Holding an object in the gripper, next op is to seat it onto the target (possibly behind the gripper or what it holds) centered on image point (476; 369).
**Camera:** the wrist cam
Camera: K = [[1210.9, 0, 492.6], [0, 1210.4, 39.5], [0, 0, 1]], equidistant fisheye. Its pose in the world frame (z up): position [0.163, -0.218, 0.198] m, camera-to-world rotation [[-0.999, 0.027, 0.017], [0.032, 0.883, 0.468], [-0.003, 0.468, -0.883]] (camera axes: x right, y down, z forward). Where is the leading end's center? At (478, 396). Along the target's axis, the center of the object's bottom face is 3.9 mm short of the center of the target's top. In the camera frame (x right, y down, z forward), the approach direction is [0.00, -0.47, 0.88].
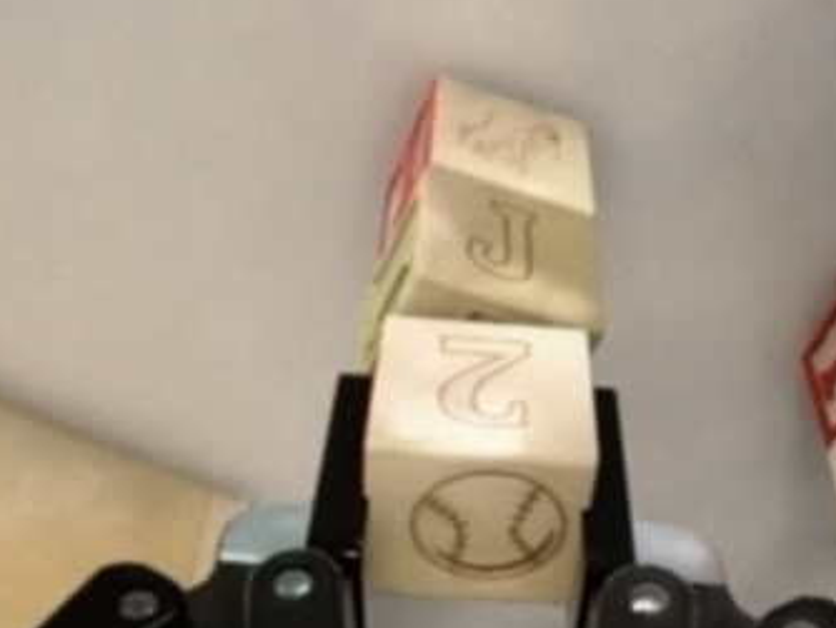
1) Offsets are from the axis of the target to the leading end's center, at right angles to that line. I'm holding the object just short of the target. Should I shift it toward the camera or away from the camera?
I should shift it toward the camera.
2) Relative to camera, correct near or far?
Near
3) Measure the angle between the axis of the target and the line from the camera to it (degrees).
44 deg
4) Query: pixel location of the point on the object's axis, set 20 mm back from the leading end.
(475, 483)
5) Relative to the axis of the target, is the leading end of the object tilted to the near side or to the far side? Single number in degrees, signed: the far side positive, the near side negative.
6
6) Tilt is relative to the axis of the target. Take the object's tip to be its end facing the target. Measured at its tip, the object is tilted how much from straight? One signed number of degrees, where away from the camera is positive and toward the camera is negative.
+6°
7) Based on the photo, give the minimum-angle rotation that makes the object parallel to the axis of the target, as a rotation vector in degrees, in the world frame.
[-6, 0, 0]
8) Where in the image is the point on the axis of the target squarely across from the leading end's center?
(476, 386)
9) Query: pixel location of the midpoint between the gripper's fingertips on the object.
(475, 426)
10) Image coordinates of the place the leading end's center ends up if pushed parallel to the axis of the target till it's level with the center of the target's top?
(479, 379)
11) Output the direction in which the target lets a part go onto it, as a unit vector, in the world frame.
[0.00, 0.00, -1.00]
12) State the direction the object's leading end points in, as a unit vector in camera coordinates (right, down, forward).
[0.01, -0.37, 0.93]
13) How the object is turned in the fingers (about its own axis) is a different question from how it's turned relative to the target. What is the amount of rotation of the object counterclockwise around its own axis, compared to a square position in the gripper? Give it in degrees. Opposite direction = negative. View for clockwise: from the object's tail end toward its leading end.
-2
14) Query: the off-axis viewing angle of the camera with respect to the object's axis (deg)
39 deg
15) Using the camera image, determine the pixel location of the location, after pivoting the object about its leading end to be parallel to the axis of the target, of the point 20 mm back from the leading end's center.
(477, 493)
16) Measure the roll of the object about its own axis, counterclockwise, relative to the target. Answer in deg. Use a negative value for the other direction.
18
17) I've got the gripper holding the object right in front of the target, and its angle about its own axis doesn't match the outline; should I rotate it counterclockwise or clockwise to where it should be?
Rotate it 18° clockwise.
